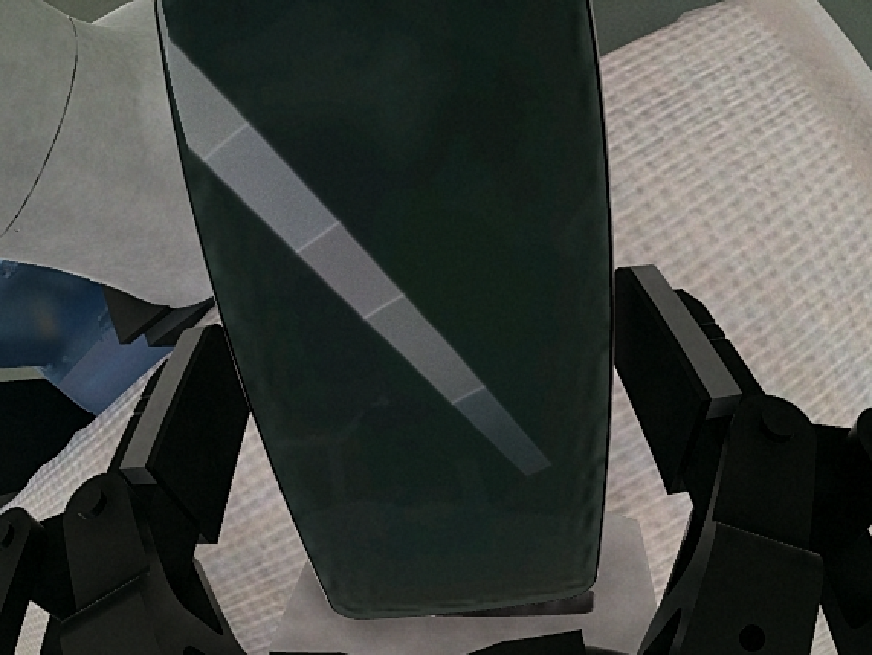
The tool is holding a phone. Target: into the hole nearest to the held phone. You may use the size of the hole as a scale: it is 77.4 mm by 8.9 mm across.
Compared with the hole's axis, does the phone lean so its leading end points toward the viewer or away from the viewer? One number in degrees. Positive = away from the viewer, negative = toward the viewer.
0
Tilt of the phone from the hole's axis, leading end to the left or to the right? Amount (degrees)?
left, 1°
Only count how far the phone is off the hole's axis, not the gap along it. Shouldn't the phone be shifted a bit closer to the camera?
No
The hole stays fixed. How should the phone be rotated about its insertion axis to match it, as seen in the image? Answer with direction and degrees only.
clockwise 9 degrees
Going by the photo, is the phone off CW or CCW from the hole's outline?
It's off 9° CCW.
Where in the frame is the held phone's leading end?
(464, 605)
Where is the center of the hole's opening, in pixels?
(463, 604)
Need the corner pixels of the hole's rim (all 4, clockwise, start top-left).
(345, 588), (594, 589), (596, 612), (337, 609)
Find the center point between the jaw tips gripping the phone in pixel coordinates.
(418, 323)
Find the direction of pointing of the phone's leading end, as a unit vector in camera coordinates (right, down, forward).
[0.14, 0.89, 0.44]
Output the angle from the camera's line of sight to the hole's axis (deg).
37°
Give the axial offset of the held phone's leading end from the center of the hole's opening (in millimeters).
4 mm
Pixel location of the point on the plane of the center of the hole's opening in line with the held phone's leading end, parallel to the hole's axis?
(465, 612)
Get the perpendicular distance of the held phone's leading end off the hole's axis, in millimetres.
3 mm
